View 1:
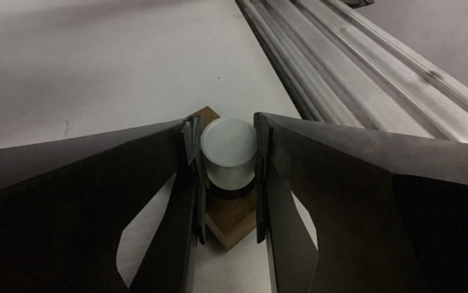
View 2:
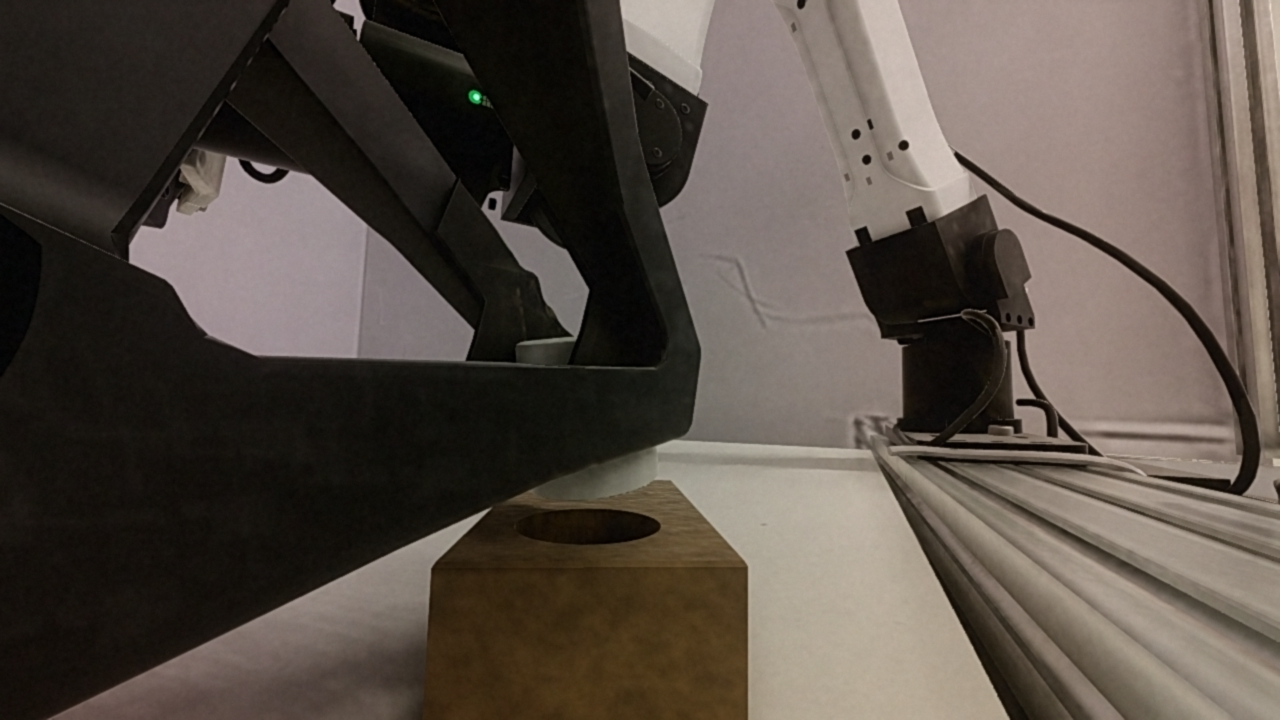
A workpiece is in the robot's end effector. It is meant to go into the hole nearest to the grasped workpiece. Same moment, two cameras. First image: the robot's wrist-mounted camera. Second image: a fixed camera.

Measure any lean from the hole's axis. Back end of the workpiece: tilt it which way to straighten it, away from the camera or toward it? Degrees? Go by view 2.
Away from the camera, 9°
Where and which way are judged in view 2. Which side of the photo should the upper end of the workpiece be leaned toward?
The right.
